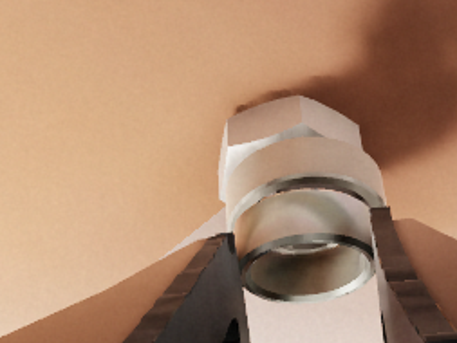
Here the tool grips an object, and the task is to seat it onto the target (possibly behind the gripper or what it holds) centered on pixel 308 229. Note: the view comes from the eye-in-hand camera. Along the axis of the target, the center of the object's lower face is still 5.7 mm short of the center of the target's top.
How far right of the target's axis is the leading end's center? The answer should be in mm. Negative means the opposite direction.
-0.5
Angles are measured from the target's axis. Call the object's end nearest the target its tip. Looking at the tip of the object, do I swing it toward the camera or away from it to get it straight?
Away
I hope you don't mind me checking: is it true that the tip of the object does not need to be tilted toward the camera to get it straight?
Yes
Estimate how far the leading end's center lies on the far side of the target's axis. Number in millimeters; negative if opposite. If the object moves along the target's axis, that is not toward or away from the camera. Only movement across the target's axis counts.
-8.3
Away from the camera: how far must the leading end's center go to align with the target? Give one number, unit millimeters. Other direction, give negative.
8.3
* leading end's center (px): [303, 223]
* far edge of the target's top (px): [312, 278]
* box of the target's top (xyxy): [228, 175, 389, 278]
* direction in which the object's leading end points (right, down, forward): [-0.09, -0.79, 0.61]
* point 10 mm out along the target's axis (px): [313, 290]
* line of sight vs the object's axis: 60°
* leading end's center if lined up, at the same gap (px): [311, 263]
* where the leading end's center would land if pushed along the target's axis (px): [300, 188]
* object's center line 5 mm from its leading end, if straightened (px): [306, 255]
